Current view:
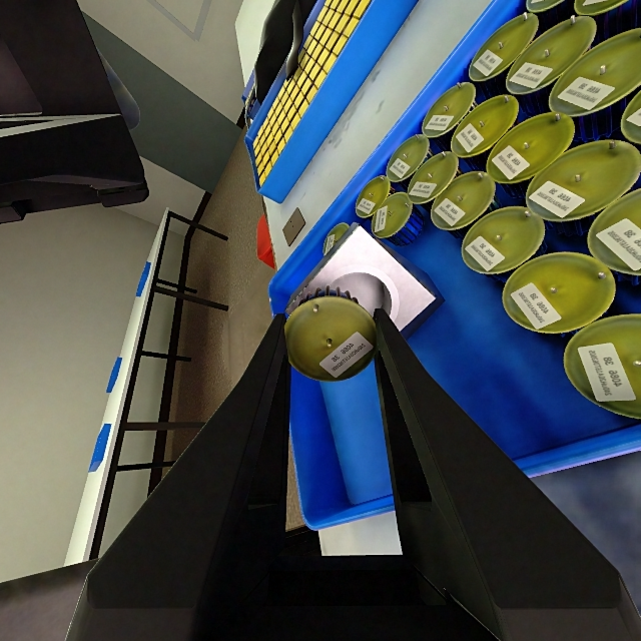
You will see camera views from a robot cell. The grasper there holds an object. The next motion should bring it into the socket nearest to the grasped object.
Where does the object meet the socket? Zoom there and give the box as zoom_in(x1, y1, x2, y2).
zoom_in(200, 140, 440, 380)
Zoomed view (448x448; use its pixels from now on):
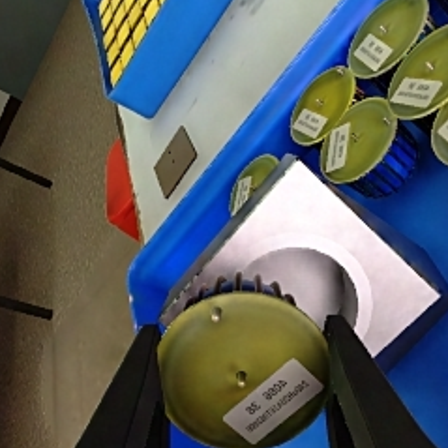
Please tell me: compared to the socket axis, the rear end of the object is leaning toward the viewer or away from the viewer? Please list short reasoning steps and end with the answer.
Leading end at [240, 327]
20 mm back along its center line: [242, 364]
If it were straight, that would be at [241, 361]
The difference has a component of 2.7 px away from the viewer
At about 4.31 px/mm, that's 2.7 / 4.31 = 0.6 mm
Its rear end leans asin(0.6 / 20) = 2° that way, so its leading end points toward the viewer
Answer: away
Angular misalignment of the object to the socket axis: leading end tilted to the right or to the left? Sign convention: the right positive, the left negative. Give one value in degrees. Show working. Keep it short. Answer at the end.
Leading end at [240, 327]
20 mm back along its center line: [242, 364]
If it were straight, that would be at [241, 361]
The difference has a component of 0.2 px to the right
At about 4.74 px/mm, that's 0.2 / 4.74 = 0.0 mm
Its rear end leans asin(0.0 / 20) = 0° that way
Answer: 0
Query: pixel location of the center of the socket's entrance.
[292, 312]
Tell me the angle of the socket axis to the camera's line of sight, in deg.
20°
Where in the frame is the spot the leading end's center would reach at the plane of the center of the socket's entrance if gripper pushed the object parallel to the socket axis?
[240, 316]
